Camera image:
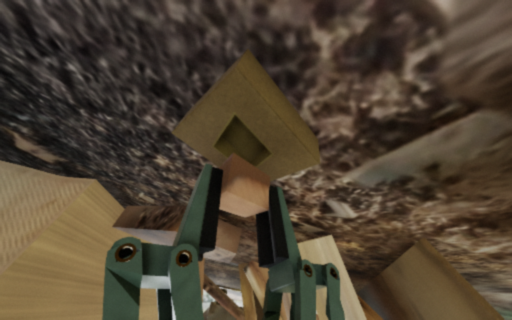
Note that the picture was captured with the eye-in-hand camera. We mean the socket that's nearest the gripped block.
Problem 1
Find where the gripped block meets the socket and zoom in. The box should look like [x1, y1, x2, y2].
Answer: [200, 90, 340, 230]
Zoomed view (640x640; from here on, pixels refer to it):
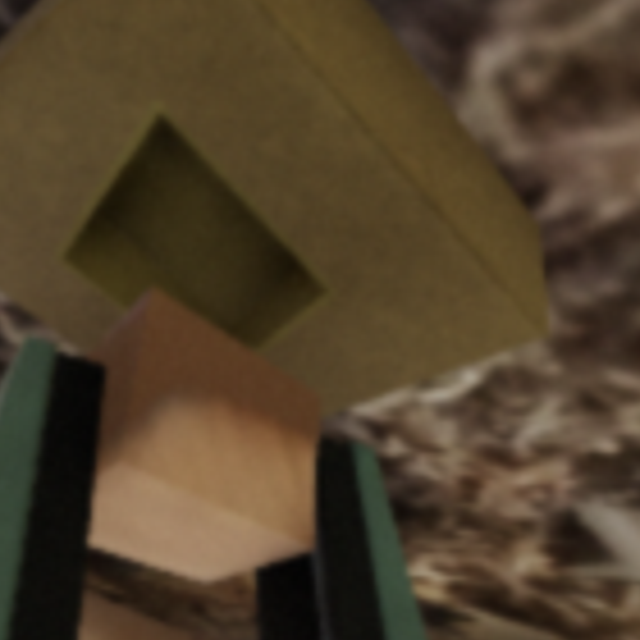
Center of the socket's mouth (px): (193, 268)
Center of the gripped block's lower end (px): (193, 383)
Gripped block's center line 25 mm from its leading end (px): (172, 529)
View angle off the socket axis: 47 degrees

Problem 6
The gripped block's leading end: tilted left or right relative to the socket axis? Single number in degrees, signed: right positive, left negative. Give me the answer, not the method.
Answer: -7

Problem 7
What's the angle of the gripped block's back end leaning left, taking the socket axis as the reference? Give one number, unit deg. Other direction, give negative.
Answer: -7

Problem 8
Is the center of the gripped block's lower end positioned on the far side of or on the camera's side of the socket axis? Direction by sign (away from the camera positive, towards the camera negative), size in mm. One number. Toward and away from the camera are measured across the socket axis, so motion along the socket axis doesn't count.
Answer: 10

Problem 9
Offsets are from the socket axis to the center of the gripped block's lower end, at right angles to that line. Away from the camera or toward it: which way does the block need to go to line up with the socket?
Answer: toward

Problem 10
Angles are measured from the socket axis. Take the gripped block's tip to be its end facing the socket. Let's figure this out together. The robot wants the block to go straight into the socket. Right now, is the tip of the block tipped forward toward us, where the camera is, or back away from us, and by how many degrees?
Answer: Forward toward us, 8 degrees.

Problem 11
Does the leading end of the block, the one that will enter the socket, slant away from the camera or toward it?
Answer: toward

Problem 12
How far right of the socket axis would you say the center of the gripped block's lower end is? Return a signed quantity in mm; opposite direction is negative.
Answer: 6
